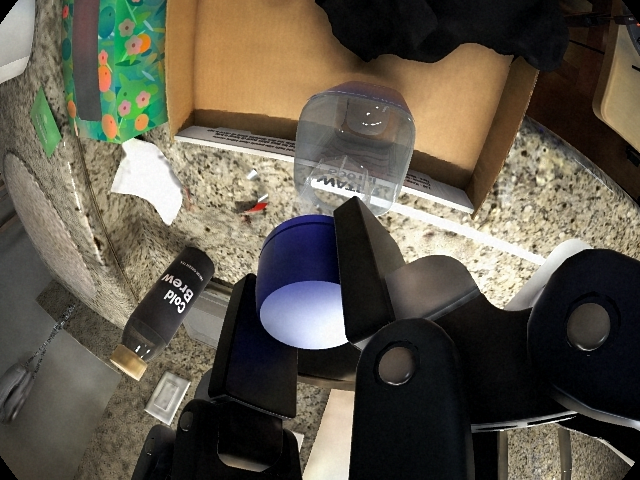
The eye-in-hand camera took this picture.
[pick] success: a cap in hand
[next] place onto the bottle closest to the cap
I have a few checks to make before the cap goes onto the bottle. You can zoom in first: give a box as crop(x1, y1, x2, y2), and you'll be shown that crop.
crop(220, 160, 440, 380)
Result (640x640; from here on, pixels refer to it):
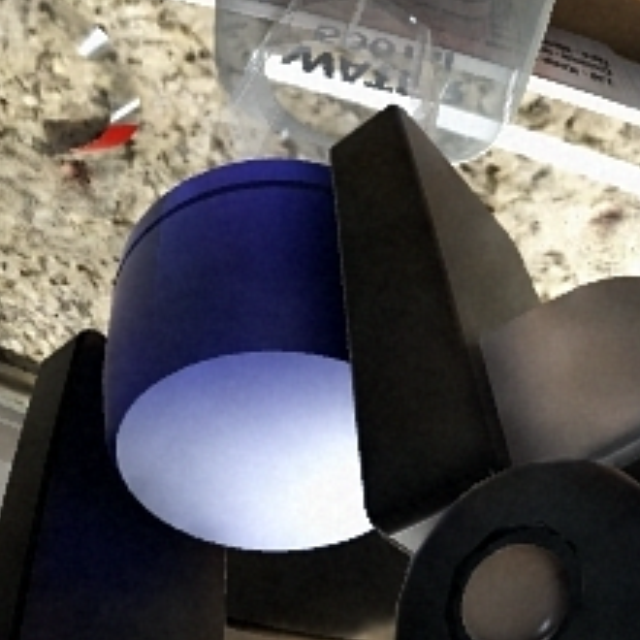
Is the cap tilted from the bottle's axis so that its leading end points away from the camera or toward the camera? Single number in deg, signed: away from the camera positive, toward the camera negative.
+8
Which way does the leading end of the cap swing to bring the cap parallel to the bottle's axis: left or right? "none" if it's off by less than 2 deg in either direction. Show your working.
Leading end at (275, 294)
20 mm back along its center line: (273, 452)
If it were straight, that would be at (216, 457)
The difference has a component of 51.0 px right
At about 12.44 px/mm, that's 51.0 / 12.44 = 4.1 mm
Its tail end leans asin(4.1 / 20) = 12° that way, so its leading end points left
So: Right
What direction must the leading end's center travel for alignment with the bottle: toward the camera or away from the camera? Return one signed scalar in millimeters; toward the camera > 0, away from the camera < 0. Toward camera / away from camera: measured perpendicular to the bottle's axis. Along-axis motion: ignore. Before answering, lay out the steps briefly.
Leading end at (275, 294), bottle at (326, 133)
Gap along the axis ≈ 25.1 mm
Pushed straight on, it lands at (324, 158)
Its miss has a component of 24.3 px away from the camera
Scale that way ≈ 6.8 px/mm
Offset = 24.3 / 6.8 = 3.6 mm
So: +3.6
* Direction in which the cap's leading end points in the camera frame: [-0.01, -0.57, 0.82]
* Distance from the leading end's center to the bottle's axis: 3.7 mm
